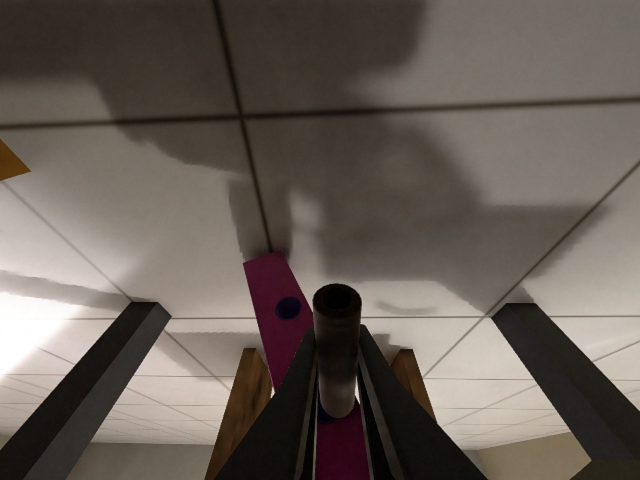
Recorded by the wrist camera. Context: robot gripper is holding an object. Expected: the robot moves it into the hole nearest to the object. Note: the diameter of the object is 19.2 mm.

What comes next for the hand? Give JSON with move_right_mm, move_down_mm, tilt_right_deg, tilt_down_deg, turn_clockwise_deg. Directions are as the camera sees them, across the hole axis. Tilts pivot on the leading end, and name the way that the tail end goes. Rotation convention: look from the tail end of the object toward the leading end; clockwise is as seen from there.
{"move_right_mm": -6.9, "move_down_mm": -1.2, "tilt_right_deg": 0, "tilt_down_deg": 12, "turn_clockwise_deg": 0}
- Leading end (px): [337, 397]
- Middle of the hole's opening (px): [325, 398]
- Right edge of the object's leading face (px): [354, 396]
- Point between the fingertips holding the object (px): [336, 333]
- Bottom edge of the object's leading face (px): [338, 419]
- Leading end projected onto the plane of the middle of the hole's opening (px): [337, 400]
